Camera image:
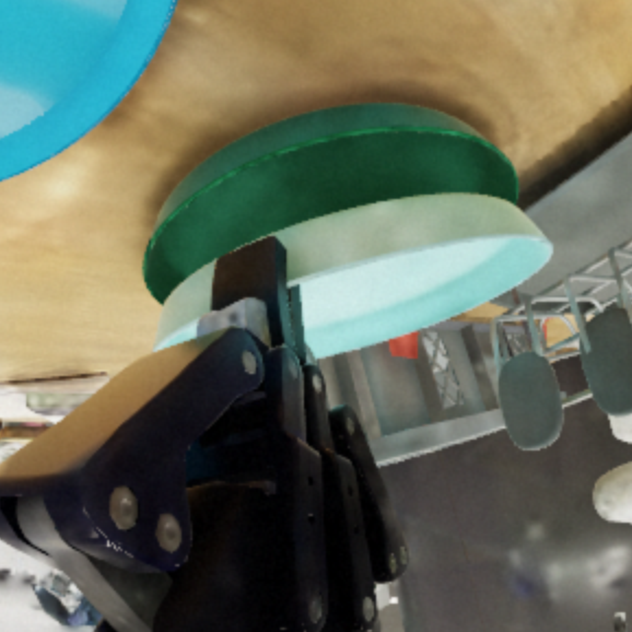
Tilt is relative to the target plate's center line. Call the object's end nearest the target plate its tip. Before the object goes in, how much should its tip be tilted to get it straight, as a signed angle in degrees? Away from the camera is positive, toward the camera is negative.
+7°

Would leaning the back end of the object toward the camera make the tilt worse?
No

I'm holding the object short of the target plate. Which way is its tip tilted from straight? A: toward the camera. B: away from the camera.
A
